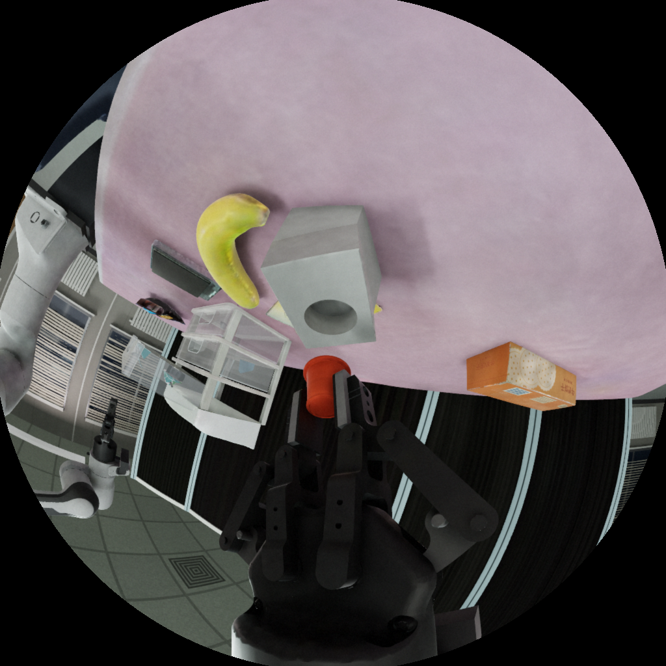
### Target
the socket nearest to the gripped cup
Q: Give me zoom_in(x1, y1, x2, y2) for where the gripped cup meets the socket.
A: zoom_in(240, 230, 440, 430)
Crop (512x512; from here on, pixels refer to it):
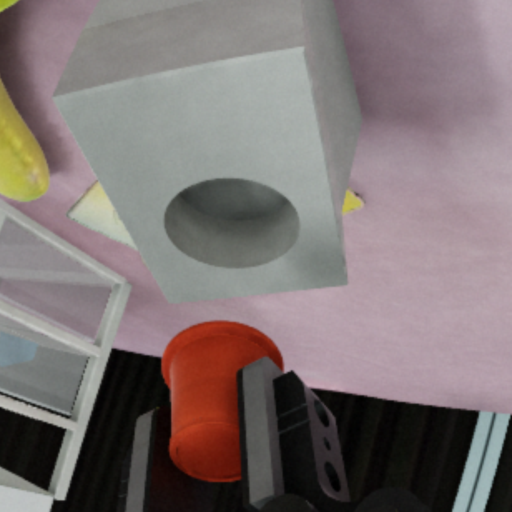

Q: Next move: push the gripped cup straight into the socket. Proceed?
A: No. Tilt the gripped cup's rear end 19 degrees further from the camera, pivoting on its leading end. Move the gripped cup 22 mm nearer to the camera. Then slide it straight in.
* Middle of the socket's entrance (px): (231, 227)
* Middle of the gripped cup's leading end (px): (222, 366)
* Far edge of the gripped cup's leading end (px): (220, 407)
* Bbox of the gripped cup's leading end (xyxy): [162, 319, 283, 407]
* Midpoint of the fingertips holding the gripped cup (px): (223, 429)
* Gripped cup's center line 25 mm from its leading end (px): (218, 442)
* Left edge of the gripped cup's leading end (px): (162, 362)
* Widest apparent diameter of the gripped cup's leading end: 121 px
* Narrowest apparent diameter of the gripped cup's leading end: 88 px
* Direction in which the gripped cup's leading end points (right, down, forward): [0.02, -0.56, 0.83]
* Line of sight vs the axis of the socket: 49 degrees
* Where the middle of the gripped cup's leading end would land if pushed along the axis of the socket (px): (228, 277)
